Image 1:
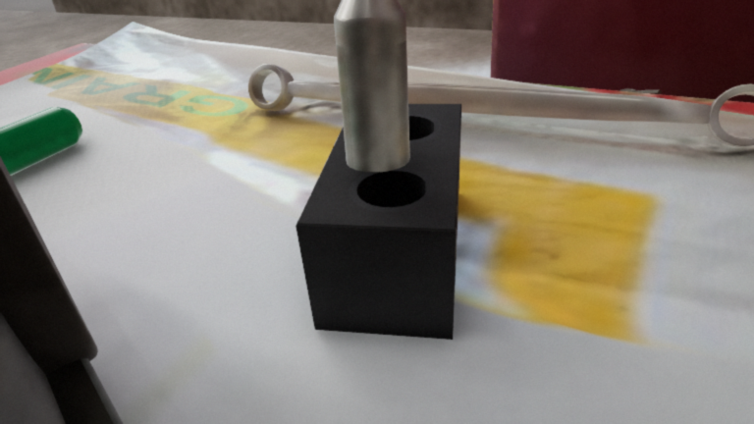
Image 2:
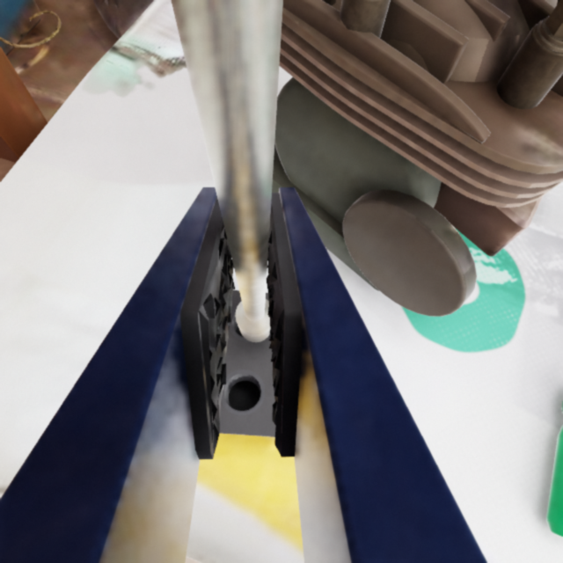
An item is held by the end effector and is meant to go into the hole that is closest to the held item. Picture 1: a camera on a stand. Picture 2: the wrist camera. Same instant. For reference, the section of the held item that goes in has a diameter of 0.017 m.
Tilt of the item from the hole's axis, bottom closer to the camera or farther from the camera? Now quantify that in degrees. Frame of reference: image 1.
8° closer

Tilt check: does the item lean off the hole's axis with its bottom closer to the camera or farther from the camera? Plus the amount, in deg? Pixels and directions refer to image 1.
8° closer

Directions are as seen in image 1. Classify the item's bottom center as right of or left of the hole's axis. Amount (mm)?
3.2 mm left

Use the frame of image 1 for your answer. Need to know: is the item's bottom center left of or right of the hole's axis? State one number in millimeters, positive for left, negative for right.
3.2

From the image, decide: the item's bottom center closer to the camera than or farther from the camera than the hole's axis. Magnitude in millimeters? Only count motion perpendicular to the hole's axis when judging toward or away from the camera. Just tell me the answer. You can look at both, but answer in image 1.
4.6 mm farther

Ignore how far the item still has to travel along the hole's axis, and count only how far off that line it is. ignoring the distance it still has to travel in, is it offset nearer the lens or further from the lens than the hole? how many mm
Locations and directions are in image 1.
further from the lens, 4.6 mm
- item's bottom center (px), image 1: (378, 161)
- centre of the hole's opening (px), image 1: (391, 188)
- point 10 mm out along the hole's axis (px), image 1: (389, 154)
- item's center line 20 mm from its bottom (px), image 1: (374, 84)
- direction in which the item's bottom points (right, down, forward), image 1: [0.04, 0.89, 0.45]
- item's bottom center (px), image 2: (255, 326)
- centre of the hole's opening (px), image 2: (249, 321)
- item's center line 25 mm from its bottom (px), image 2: (254, 318)
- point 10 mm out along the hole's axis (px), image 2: (248, 316)
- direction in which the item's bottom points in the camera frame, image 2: [-0.04, 0.25, 0.97]
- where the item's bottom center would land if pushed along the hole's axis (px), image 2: (256, 329)
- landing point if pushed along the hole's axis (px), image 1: (379, 179)
